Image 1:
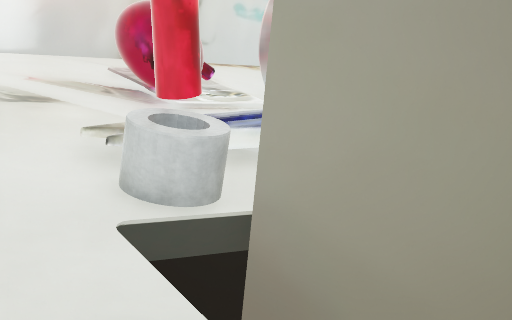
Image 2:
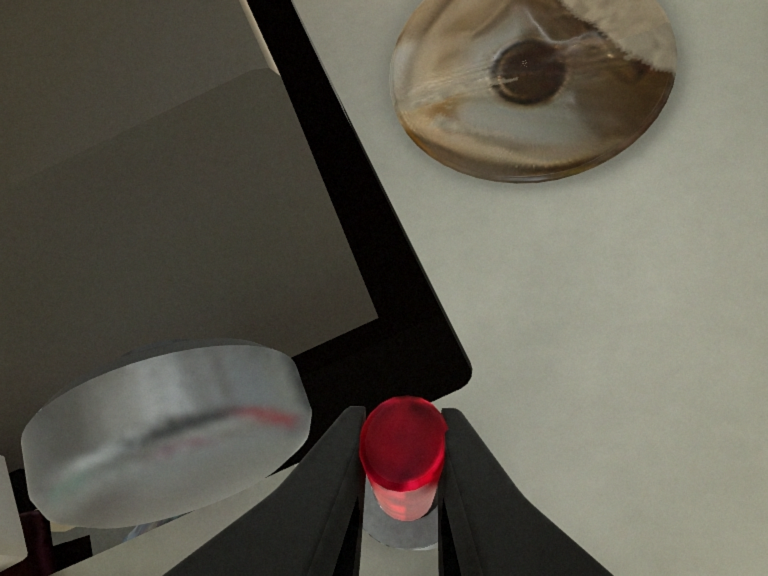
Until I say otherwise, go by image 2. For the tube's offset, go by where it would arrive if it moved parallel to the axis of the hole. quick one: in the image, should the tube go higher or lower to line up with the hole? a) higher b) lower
a
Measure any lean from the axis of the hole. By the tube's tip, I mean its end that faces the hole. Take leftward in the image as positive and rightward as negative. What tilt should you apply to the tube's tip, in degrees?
-7°
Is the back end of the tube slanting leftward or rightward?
It slants rightward.
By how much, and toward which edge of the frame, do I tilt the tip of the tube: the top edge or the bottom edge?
2° toward the top edge
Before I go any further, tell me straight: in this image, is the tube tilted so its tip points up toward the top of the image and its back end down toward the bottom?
No
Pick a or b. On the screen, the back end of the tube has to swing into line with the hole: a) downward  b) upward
a
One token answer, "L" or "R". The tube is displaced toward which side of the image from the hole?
R
